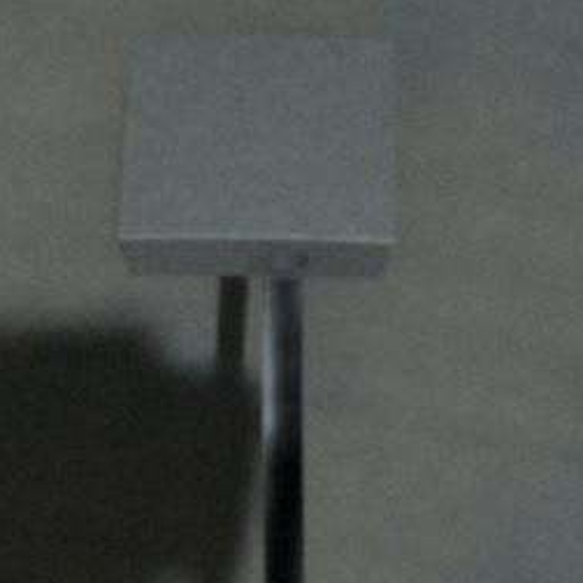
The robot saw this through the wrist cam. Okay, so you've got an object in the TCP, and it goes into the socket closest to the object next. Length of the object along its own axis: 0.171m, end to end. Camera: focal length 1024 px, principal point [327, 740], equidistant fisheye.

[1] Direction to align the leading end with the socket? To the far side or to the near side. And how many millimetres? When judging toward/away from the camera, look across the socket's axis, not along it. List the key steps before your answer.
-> Leading end at [283, 278], socket at [284, 260]
Gap along the axis ≈ 2.0 mm
Pushed straight in, it lands at [283, 265]
Its miss has a component of 5.1 px to the far side
Scale that way ≈ 2.49 px/mm
Offset = 5.1 / 2.49 = 2.0 mm
So: 2.0 mm to the near side
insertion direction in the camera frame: [0.01, -1.00, -0.09]
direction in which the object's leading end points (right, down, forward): [0.01, -0.99, -0.15]
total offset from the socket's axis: 2.1 mm
